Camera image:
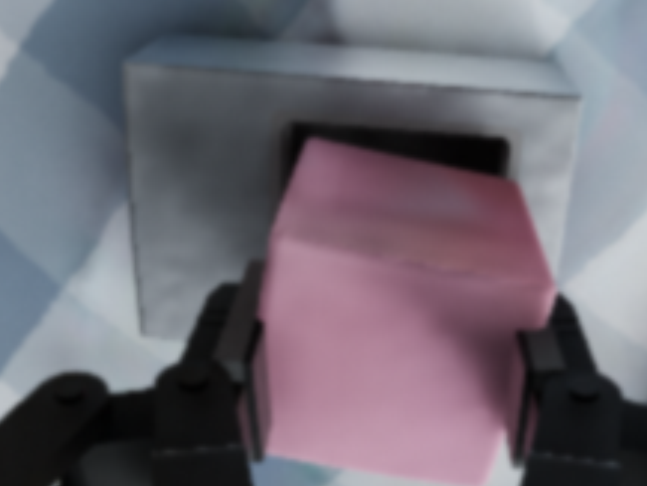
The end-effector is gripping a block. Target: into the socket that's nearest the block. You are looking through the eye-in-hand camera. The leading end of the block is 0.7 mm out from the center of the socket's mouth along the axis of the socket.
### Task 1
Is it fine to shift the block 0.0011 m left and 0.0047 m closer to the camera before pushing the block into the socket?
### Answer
Not yet. Turn the block 9° counterclockwise, as seen from its rear end. Then make that move, and push it straight in.
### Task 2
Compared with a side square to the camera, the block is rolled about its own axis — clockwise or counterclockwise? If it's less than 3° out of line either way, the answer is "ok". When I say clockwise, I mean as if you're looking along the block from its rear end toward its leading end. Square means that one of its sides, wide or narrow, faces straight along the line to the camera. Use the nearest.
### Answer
Clockwise
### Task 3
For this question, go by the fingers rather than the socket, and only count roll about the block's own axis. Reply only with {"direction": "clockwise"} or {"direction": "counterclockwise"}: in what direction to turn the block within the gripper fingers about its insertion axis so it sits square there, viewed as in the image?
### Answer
{"direction": "counterclockwise"}
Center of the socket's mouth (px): [389, 233]
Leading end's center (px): [392, 253]
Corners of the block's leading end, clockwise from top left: [307, 133], [521, 179], [468, 356], [273, 318]
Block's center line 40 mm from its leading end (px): [389, 350]
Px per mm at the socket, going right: 4.4
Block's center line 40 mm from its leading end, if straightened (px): [384, 351]
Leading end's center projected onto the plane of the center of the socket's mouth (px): [392, 252]
